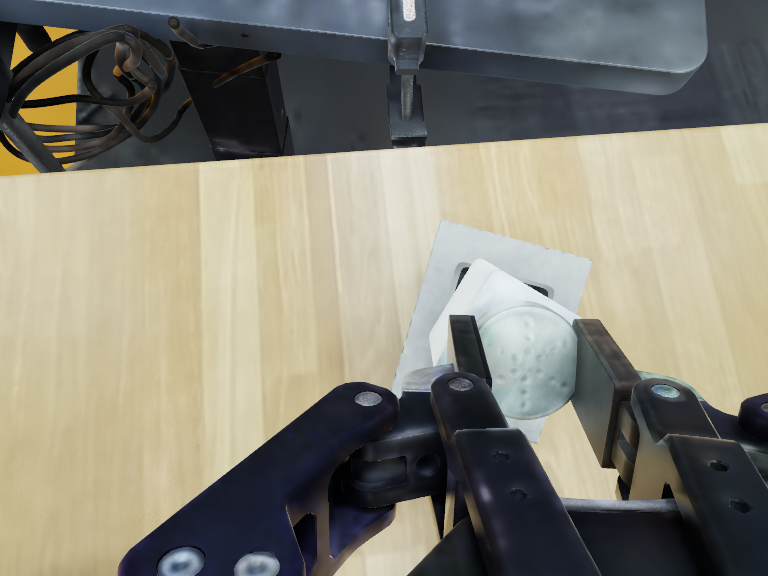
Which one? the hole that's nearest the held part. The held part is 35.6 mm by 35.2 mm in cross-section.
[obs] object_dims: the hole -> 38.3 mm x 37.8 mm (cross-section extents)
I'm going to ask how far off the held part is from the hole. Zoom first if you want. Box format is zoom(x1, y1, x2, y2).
zoom(400, 200, 610, 410)
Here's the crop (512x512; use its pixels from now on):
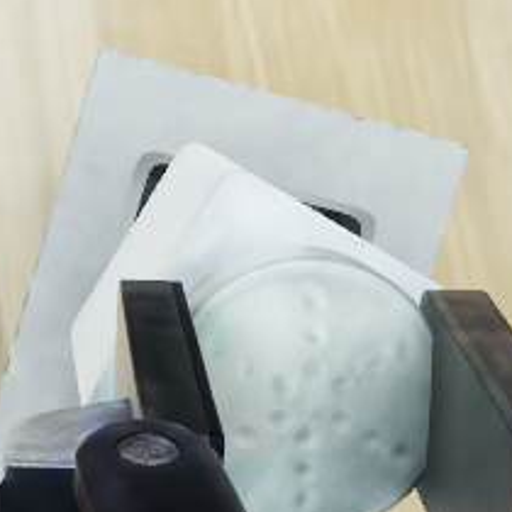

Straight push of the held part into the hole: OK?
Not yet. Tilt the held part's rear end 8° to the left and 8° toward the top of the picture, pivoting on its leading end. Roll it 15° anticlockwise, as seen from its rear end. Then push it straight in.

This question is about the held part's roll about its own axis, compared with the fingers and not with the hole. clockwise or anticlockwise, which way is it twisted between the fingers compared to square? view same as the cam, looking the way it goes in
clockwise

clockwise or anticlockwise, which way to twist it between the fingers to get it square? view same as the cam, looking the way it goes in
anticlockwise

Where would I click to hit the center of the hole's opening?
x=224, y=296

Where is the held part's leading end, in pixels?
x=227, y=297

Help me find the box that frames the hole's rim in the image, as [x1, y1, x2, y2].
[73, 146, 381, 449]

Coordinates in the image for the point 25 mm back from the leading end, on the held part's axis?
x=251, y=328

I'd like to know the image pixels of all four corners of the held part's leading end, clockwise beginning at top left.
x=186, y=135, x=393, y=257, x=266, y=456, x=63, y=336

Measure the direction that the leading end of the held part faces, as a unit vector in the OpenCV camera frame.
[0.04, -0.11, 0.99]

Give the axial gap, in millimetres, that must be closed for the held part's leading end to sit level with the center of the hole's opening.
Hard to tell when looking along the axis: roughly 4 to 29 mm. A look from the side would settle it.

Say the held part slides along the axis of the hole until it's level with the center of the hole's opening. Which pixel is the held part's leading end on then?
x=228, y=296
